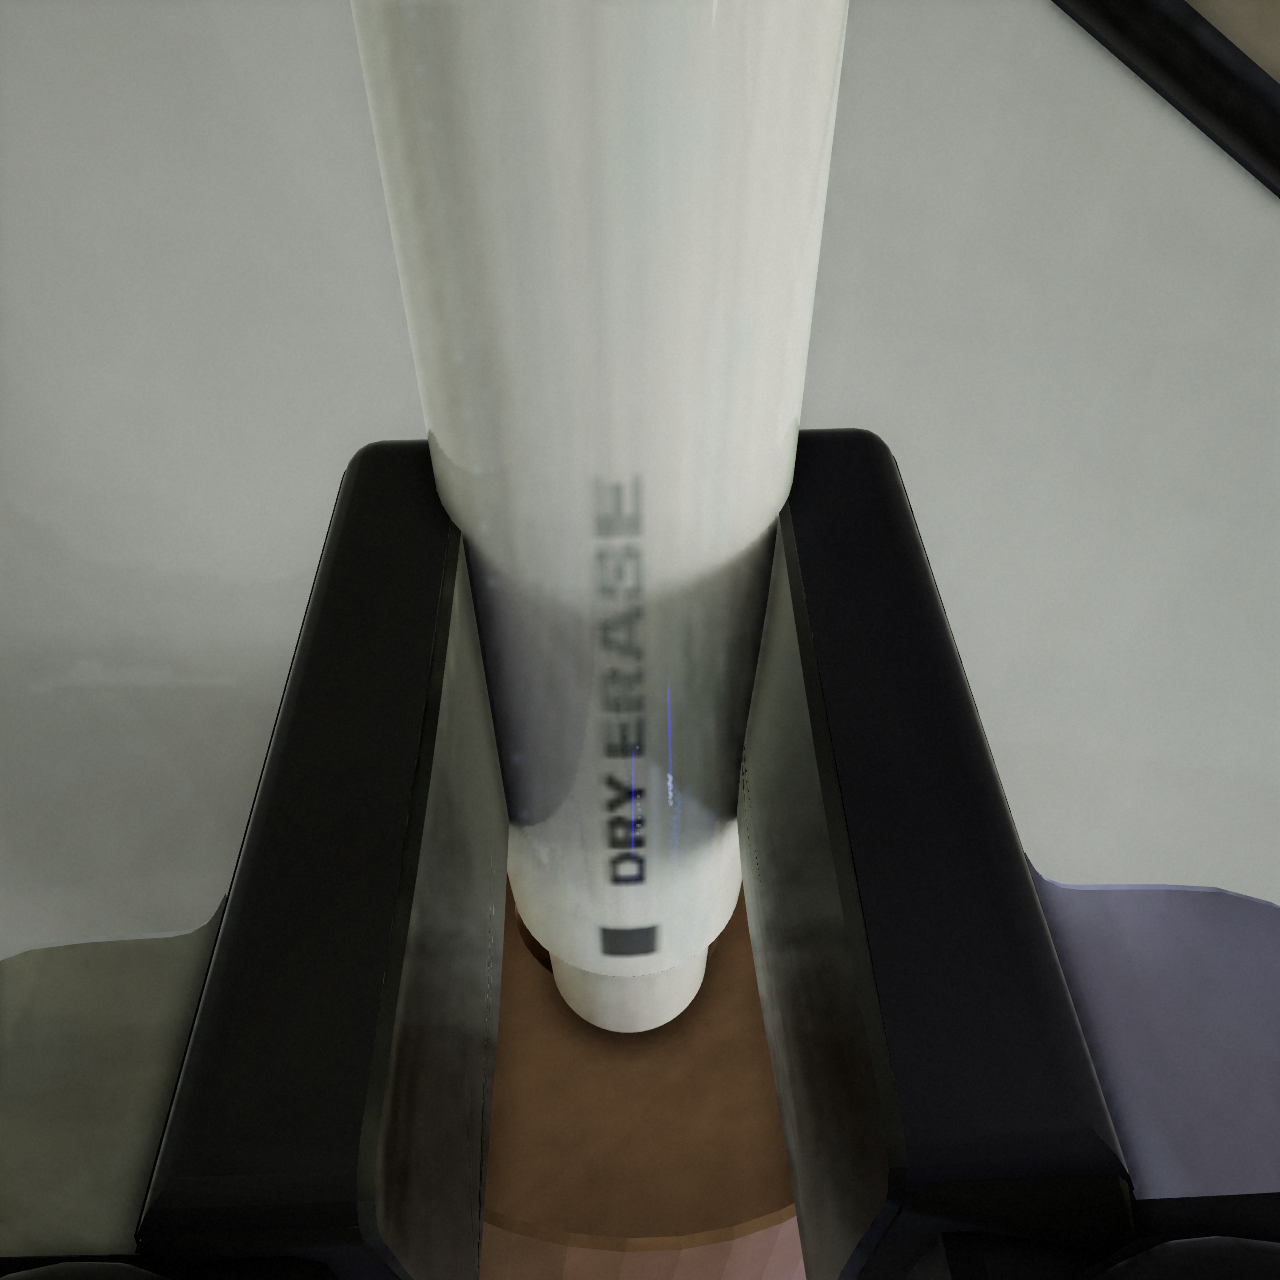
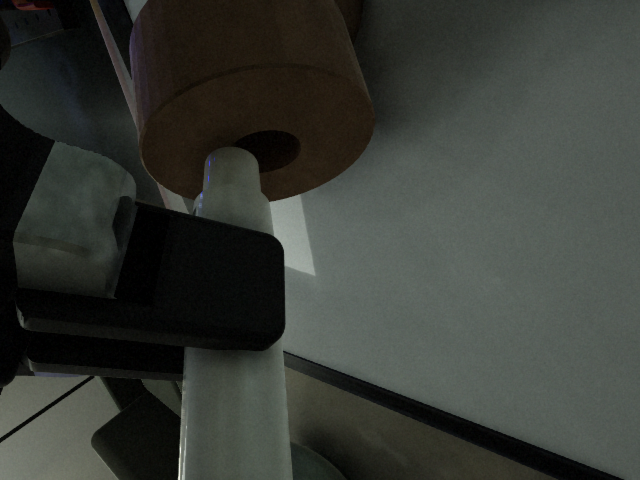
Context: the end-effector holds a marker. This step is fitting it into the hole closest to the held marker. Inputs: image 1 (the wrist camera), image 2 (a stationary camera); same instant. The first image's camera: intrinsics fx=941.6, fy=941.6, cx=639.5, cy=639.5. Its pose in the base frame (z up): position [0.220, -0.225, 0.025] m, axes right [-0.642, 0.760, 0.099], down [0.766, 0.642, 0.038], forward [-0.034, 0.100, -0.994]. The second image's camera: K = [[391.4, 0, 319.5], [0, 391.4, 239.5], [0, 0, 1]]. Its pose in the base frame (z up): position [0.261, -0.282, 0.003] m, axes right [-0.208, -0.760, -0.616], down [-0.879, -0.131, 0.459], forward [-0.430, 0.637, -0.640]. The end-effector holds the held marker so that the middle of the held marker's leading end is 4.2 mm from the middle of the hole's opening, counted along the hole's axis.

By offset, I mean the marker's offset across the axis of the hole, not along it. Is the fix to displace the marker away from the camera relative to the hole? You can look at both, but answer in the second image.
Yes
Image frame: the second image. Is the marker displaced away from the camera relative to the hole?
No
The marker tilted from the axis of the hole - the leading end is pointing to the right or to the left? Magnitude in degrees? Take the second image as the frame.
right, 6.2 deg
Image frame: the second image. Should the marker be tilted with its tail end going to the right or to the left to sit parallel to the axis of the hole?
right
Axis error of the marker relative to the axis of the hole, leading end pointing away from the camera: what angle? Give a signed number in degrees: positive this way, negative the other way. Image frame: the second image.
12.8
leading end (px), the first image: (629, 962)
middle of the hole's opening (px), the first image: (618, 910)
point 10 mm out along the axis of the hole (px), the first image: (631, 834)
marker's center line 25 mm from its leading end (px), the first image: (624, 780)
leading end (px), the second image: (232, 163)
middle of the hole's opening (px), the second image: (264, 153)
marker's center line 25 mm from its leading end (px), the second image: (233, 247)
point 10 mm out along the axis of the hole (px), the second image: (271, 185)
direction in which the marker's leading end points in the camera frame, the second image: [-0.13, -0.84, 0.53]
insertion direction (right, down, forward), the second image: [-0.23, -0.92, 0.32]
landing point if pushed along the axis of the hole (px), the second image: (229, 149)
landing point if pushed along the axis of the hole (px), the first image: (623, 994)
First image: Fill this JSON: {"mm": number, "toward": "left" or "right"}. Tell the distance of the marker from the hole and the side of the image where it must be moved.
{"mm": 1.9, "toward": "left"}
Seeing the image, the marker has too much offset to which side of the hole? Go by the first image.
The right
